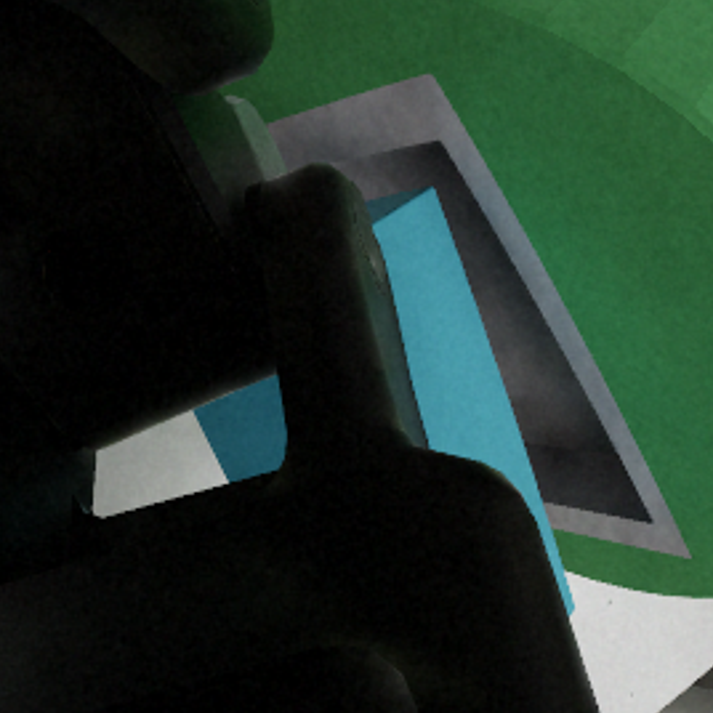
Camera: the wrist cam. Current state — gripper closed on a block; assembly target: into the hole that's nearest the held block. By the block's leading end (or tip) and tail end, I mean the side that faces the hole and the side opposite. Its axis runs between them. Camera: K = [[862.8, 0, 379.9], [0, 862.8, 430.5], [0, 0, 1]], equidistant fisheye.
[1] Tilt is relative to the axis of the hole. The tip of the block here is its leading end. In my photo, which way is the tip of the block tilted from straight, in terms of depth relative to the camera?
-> Away from the camera
